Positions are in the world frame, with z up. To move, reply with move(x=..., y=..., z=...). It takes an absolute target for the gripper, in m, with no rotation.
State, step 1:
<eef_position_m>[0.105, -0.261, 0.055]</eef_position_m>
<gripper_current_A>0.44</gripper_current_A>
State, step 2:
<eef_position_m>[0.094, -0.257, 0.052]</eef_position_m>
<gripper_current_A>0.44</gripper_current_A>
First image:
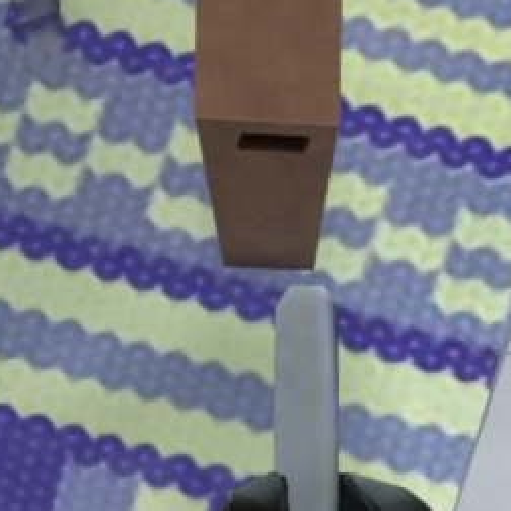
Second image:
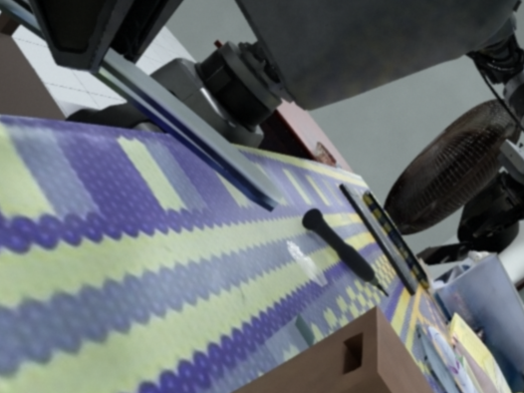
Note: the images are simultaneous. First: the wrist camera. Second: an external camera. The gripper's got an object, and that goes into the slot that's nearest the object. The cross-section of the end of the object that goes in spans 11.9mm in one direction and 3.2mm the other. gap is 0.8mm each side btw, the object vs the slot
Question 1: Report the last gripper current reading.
0.44 A

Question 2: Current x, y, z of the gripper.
[0.094, -0.257, 0.052]
